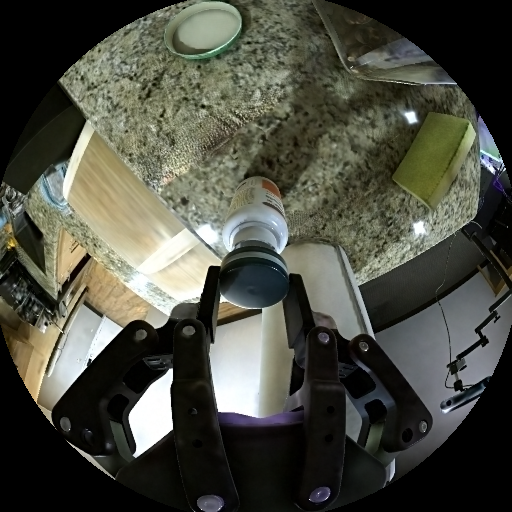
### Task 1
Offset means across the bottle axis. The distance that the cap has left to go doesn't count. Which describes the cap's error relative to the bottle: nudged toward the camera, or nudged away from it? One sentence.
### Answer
It's nudged toward the camera.
